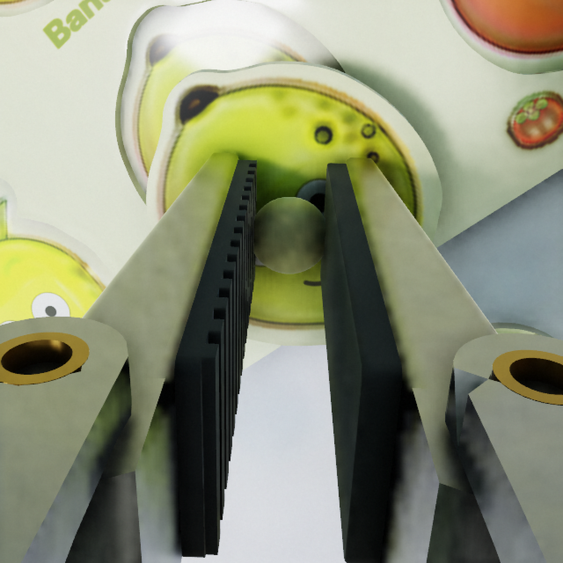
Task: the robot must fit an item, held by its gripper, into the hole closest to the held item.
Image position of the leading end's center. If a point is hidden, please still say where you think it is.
[291, 212]
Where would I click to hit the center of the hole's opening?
[235, 134]
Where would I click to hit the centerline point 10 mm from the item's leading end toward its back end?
[290, 233]
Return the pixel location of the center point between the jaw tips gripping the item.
[289, 224]
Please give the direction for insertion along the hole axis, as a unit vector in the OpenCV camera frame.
[0.12, -0.35, 0.93]
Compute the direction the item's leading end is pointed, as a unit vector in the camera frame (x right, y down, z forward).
[0.02, -0.44, 0.90]
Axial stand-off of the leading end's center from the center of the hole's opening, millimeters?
Can't tell exactly from nearly end-on: probably 18 to 33 mm. A side view would settle it.
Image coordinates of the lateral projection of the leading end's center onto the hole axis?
[208, 154]
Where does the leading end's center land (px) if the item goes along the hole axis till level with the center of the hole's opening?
[304, 183]
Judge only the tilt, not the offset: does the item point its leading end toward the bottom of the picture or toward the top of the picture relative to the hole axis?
up
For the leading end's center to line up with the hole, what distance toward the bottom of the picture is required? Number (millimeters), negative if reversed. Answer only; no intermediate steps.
-9.7
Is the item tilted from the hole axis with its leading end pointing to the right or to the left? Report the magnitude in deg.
6 degrees left
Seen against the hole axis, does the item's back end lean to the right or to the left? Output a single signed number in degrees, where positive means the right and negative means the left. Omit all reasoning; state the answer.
6
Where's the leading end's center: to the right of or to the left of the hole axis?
right
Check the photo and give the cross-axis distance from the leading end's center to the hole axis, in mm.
17.3
